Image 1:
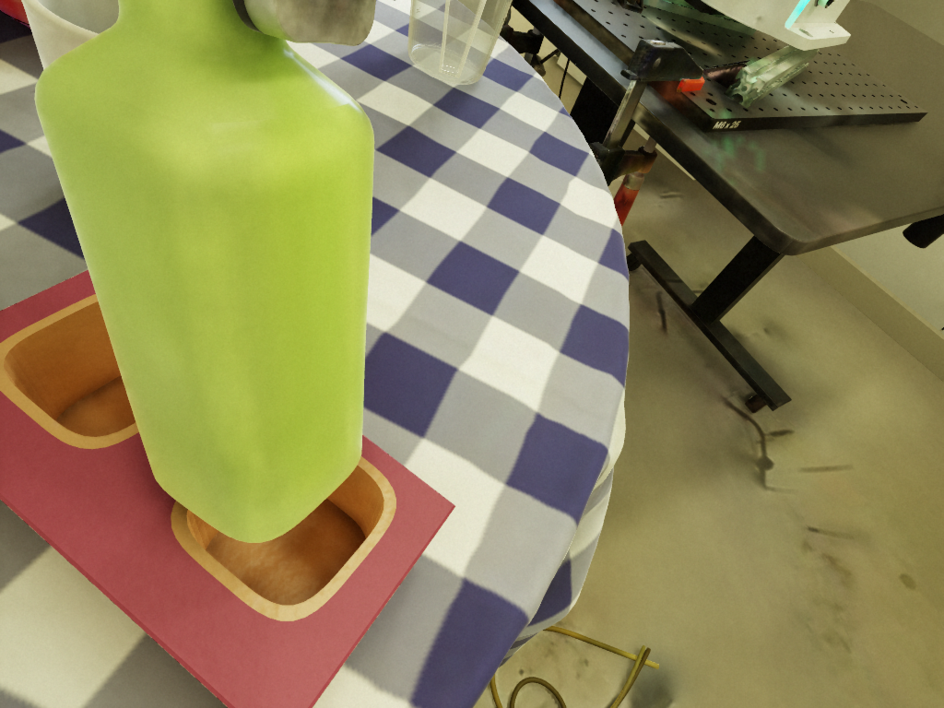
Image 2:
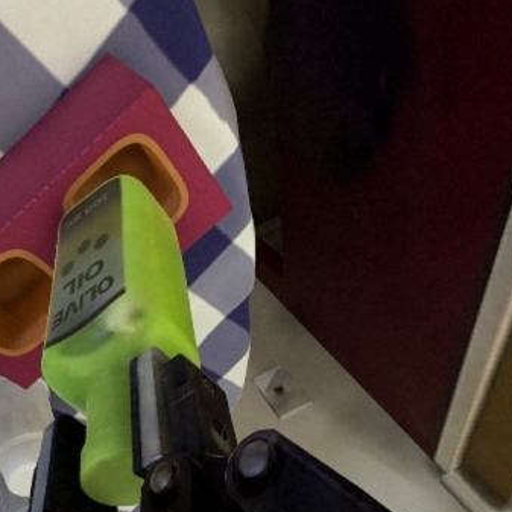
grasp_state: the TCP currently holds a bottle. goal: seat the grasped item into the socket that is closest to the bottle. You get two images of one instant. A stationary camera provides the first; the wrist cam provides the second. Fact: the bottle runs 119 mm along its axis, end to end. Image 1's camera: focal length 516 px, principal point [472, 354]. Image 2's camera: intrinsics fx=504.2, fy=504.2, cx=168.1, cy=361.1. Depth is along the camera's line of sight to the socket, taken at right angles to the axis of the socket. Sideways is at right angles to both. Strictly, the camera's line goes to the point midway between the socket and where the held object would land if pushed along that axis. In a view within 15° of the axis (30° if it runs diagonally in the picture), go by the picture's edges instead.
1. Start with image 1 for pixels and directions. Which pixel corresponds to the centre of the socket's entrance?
[291, 506]
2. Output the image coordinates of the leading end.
[263, 462]
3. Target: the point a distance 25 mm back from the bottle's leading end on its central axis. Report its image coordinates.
[254, 389]
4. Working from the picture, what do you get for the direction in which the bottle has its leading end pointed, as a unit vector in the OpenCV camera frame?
[-0.17, 0.78, 0.61]
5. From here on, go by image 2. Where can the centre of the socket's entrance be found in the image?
[128, 203]
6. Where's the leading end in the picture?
[118, 230]
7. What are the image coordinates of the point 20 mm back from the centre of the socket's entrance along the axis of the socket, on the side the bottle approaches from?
[145, 224]
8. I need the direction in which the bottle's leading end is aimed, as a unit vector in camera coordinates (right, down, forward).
[-0.12, -0.68, 0.72]
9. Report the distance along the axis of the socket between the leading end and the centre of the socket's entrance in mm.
11.3 mm
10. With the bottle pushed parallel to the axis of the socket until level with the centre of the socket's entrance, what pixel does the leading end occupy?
[110, 218]
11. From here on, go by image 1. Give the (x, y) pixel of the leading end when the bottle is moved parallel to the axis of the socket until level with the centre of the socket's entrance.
[264, 481]
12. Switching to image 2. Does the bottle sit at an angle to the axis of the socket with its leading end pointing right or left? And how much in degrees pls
13 degrees right
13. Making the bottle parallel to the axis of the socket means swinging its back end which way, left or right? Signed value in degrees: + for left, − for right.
-13
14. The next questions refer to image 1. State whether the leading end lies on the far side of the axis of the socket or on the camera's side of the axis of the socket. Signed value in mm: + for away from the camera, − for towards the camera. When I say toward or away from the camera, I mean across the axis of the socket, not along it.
7.6
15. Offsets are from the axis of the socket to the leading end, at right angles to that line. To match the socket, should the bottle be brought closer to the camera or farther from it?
Closer
